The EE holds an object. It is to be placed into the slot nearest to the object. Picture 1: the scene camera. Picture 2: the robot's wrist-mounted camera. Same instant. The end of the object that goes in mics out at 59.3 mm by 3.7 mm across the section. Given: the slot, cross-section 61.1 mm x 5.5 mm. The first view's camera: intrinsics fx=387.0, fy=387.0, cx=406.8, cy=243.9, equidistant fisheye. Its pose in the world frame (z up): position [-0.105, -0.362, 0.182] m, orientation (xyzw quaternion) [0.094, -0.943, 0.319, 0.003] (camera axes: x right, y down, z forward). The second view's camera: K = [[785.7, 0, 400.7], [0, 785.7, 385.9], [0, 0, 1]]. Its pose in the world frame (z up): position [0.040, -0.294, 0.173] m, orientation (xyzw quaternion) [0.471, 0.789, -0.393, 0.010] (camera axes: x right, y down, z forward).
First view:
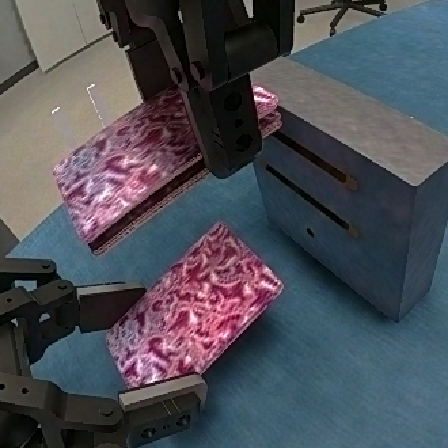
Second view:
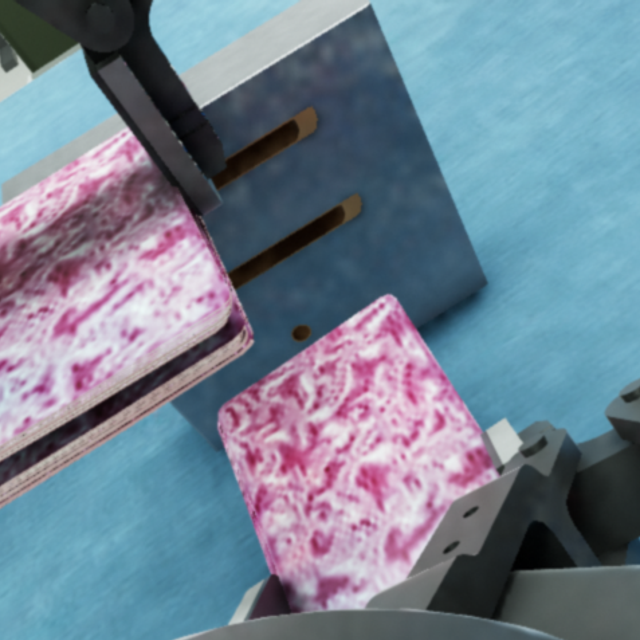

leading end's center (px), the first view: (249, 249)
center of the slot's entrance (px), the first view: (303, 194)
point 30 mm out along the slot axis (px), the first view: (253, 231)
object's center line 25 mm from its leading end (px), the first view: (210, 287)
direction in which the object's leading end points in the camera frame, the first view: [0.66, -0.67, 0.35]
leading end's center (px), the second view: (301, 355)
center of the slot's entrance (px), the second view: (255, 266)
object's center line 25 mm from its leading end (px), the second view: (334, 423)
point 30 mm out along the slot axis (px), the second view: (282, 320)
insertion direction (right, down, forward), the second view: [-0.37, -0.58, 0.72]
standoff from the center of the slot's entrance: 34.2 mm
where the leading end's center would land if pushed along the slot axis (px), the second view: (269, 292)
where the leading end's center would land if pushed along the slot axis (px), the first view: (304, 207)

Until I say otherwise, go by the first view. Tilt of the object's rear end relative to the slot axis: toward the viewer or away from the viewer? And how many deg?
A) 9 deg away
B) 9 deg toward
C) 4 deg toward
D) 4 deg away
A

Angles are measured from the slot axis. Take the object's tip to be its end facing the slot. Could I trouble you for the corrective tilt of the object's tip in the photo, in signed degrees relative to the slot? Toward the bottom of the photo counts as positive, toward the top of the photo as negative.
+4°

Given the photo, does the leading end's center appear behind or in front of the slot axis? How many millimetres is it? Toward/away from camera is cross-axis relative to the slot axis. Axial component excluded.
behind, 8.2 mm

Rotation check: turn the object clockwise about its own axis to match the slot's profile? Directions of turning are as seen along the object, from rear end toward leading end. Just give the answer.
yes

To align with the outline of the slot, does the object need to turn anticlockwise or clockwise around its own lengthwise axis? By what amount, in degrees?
clockwise, 5 deg
